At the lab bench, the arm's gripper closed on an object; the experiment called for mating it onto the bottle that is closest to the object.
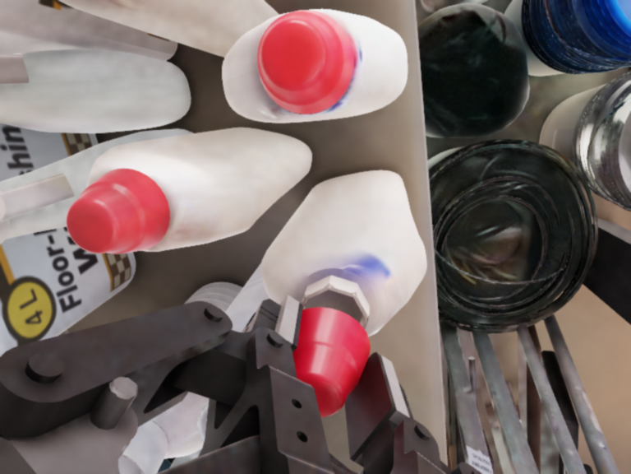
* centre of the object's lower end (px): [325, 342]
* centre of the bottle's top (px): [332, 320]
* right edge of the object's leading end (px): [369, 352]
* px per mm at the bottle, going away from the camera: 2.3
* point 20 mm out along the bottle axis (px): [326, 347]
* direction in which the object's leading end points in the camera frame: [0.16, -0.46, 0.87]
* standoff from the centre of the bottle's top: 4.8 mm
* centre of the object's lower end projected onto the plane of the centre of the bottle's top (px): [326, 336]
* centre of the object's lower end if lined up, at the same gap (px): [331, 326]

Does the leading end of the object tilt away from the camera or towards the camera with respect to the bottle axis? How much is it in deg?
11.2° towards

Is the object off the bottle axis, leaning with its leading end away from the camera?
no

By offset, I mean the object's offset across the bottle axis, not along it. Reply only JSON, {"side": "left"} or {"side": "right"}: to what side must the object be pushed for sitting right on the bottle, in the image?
{"side": "right"}

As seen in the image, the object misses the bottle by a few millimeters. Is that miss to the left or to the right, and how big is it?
To the left, 1.0 mm

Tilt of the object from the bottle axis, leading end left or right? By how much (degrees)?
0.2° right

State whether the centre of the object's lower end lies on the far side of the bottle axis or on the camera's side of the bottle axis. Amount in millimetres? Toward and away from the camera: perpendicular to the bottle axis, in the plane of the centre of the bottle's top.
7.4 mm to the far side

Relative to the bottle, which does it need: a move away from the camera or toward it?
toward
